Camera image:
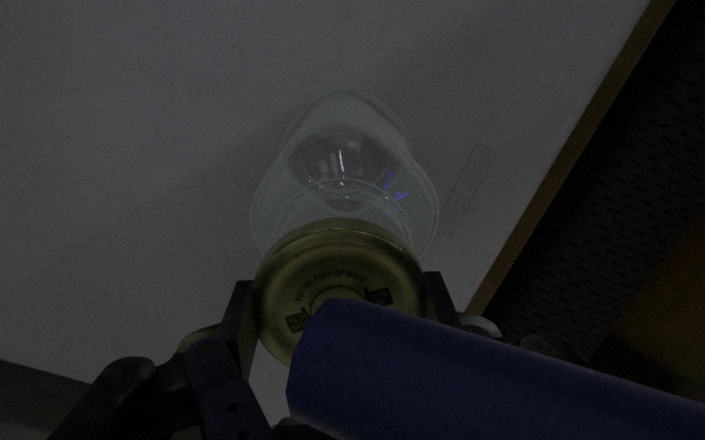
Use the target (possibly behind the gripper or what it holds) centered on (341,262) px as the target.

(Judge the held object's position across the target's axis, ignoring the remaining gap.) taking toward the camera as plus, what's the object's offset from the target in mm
-9.4 mm
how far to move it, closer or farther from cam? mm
closer, 9.4 mm
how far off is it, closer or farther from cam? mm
farther, 9.4 mm
